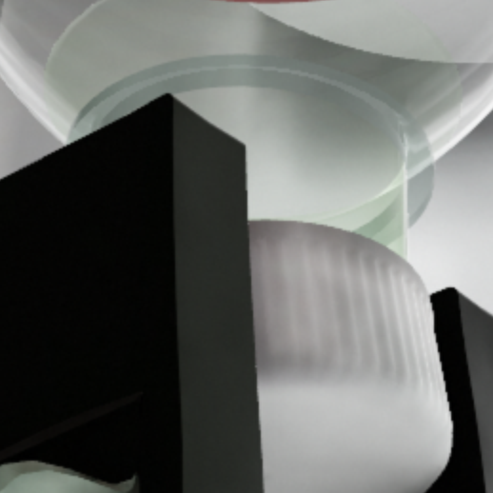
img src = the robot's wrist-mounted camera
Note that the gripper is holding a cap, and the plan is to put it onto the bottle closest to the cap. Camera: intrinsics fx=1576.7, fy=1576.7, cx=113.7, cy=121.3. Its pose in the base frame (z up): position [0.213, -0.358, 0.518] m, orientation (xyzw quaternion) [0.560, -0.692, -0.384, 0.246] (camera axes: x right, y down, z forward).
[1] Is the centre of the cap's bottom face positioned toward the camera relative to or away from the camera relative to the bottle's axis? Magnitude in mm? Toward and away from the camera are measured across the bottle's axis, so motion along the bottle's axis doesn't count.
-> Away, 0.4 mm

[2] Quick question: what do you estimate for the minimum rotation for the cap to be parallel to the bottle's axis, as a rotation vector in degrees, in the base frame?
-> [-9, -2, 0]

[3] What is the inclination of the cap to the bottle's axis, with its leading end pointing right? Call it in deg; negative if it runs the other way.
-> -8

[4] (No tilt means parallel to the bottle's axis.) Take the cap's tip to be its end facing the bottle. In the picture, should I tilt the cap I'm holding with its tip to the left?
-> No

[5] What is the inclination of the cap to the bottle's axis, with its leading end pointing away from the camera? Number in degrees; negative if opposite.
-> +4

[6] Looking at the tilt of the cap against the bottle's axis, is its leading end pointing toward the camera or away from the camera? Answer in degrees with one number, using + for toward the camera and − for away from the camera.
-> -4

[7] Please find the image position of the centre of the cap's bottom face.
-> [238, 332]

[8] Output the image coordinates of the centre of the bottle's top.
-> [246, 183]

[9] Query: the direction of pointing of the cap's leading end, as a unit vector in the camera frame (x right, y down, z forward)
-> [-0.05, -0.77, 0.64]

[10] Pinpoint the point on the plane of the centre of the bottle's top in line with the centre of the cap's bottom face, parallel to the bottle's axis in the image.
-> [245, 186]

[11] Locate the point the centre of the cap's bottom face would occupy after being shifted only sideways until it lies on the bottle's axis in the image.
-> [239, 330]
